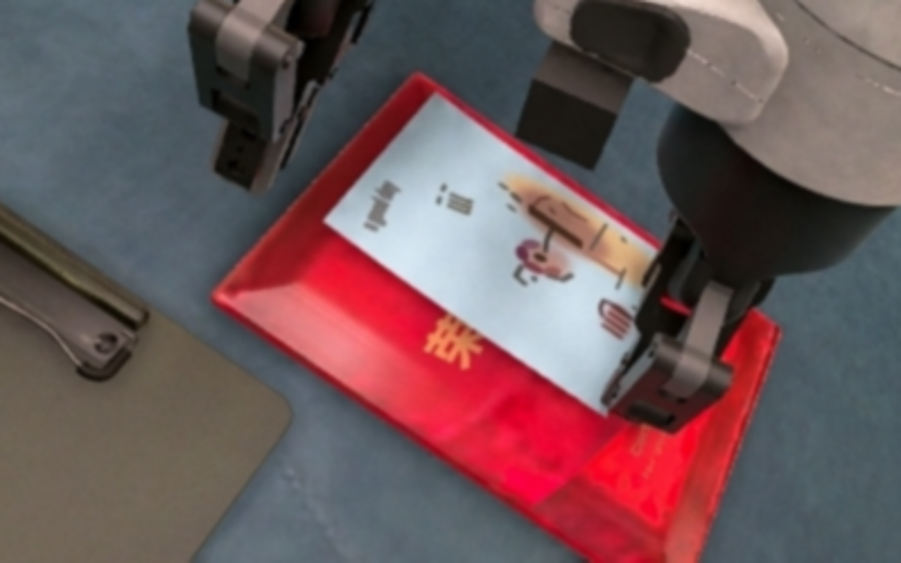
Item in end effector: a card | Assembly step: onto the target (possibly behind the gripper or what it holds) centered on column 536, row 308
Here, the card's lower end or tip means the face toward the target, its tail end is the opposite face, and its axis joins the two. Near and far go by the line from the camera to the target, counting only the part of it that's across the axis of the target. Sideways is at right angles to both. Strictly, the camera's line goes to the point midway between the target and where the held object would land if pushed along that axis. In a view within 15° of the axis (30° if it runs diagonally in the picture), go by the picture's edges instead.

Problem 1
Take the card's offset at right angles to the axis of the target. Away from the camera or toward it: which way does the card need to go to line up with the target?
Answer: toward
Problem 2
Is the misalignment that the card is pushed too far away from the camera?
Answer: Yes
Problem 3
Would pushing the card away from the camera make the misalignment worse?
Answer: Yes
